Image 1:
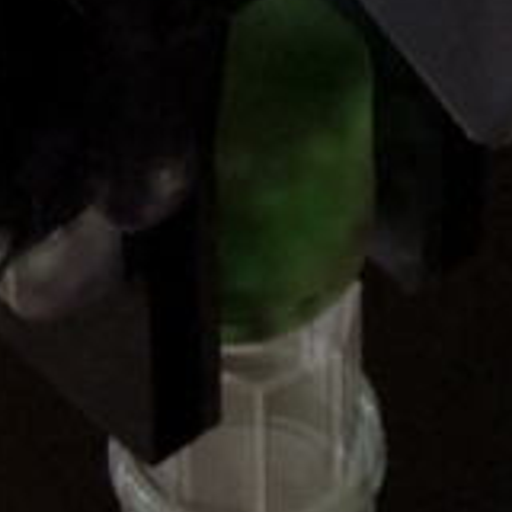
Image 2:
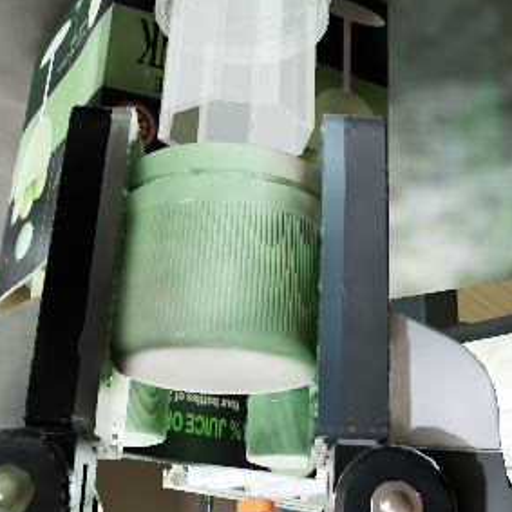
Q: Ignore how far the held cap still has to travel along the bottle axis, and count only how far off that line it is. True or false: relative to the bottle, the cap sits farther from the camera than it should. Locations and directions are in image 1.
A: True
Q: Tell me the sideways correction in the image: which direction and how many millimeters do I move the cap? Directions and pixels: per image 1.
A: Right, 1.5 mm
